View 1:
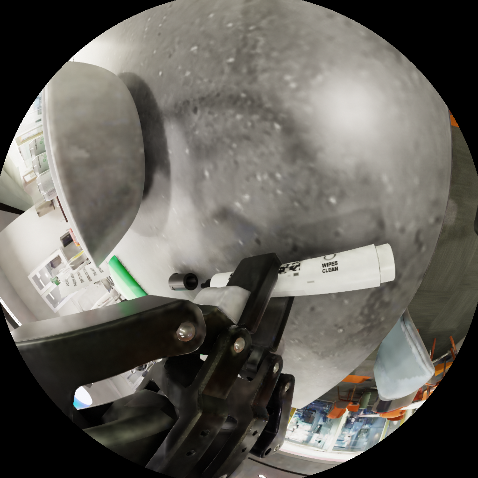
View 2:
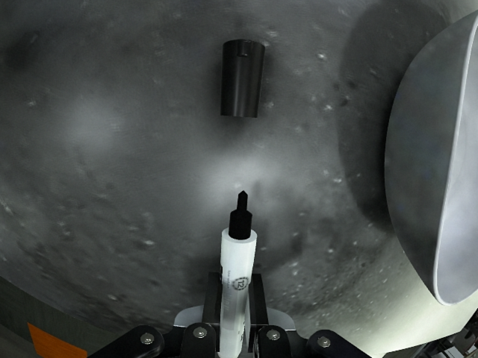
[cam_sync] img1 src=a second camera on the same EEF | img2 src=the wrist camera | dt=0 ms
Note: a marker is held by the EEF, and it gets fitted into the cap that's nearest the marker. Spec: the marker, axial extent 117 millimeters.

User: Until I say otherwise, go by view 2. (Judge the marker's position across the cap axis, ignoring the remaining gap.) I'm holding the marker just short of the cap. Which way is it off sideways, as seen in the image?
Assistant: Right.
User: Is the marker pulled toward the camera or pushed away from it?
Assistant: pulled
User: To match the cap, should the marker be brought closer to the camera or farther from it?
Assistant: Farther
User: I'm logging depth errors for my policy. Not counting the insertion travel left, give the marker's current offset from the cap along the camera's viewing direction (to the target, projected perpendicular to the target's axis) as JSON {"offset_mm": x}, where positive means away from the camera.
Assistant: {"offset_mm": -9}
